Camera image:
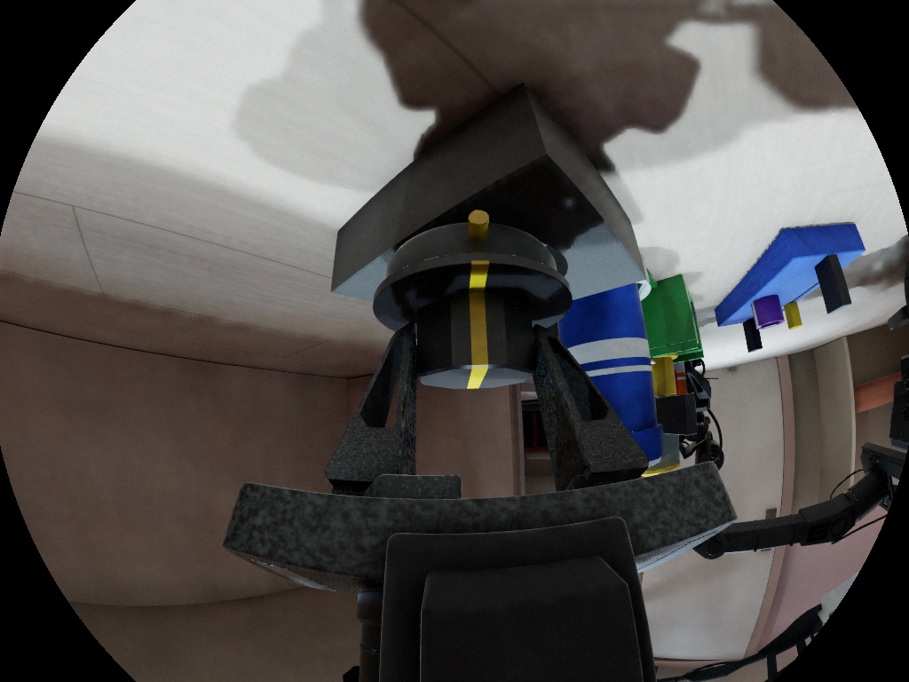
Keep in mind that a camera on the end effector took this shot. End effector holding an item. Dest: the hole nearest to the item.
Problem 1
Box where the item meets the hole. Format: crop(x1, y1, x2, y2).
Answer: crop(240, 0, 680, 440)
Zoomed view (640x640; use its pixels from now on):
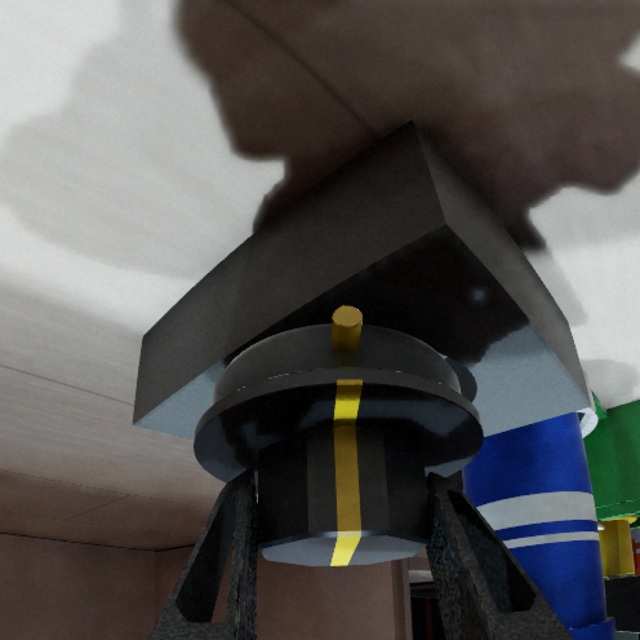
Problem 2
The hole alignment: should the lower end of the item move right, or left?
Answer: right
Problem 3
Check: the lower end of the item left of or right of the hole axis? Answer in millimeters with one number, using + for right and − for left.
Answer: -9.8
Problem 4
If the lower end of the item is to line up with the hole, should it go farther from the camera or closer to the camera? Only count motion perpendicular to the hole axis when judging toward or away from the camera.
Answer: farther
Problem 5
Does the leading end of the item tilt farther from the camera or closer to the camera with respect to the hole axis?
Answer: farther
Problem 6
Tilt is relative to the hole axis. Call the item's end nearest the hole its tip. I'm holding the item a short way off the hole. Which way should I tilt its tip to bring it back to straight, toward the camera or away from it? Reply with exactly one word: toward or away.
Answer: toward
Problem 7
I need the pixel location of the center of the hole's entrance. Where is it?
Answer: (367, 403)
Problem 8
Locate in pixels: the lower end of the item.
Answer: (336, 393)
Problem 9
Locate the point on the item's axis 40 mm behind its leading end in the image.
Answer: (342, 530)
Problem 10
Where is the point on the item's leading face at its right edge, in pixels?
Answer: (452, 387)
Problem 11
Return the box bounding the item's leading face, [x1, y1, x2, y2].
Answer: [218, 321, 452, 441]
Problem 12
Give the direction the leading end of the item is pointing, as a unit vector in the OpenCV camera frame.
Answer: [-0.02, -0.95, 0.30]
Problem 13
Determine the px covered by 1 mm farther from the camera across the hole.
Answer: 1.1
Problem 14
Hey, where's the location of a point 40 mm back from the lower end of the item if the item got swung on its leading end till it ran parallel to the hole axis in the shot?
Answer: (344, 532)
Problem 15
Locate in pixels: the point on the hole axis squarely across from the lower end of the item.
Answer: (370, 434)
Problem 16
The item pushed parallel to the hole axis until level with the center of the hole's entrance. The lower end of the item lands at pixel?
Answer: (333, 357)
